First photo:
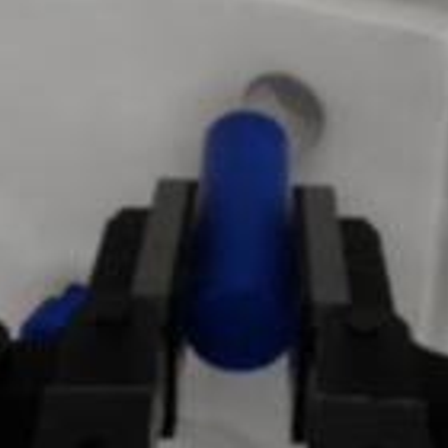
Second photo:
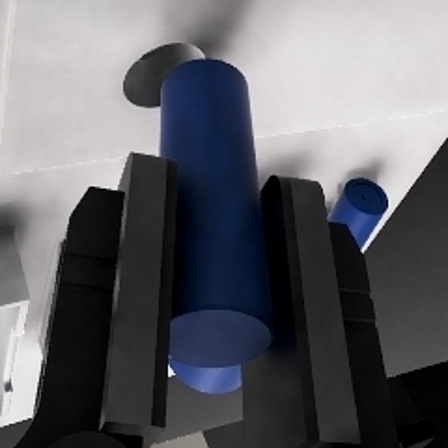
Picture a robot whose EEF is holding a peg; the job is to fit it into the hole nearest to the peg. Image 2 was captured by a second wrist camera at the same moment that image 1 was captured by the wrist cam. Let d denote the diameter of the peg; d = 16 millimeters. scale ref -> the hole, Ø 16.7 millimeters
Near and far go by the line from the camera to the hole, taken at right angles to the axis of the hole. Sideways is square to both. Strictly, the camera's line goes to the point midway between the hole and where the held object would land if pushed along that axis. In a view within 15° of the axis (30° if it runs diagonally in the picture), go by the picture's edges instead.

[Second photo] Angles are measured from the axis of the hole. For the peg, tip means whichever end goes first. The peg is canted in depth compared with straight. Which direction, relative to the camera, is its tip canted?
Away from the camera
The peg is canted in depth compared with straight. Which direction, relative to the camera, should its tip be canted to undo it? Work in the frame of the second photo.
Toward the camera
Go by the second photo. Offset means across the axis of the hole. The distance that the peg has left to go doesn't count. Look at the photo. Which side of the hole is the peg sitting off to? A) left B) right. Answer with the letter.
B
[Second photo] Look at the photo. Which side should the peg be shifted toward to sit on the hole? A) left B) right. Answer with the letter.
A
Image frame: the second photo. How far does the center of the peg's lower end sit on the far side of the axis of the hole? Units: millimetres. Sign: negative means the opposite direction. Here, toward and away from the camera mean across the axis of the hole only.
-0.9
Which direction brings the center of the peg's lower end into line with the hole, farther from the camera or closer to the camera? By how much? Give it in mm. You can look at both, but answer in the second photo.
0.9 mm farther
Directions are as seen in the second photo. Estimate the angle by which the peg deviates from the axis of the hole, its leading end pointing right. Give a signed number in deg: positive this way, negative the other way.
18
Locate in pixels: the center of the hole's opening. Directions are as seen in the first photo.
[282, 114]
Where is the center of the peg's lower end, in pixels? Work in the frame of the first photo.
[245, 146]
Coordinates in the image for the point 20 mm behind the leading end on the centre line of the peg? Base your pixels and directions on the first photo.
[243, 212]
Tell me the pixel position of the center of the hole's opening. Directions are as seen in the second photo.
[165, 76]
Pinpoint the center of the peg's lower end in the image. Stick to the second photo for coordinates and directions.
[204, 90]
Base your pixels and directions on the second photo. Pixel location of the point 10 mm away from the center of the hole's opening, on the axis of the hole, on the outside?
[184, 114]
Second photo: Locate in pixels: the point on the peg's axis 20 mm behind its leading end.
[207, 172]
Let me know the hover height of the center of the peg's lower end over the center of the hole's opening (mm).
8.0
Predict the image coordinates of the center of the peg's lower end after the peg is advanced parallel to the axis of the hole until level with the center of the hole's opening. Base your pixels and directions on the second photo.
[188, 61]
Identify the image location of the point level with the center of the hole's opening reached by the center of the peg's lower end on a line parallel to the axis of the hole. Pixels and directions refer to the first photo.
[262, 126]
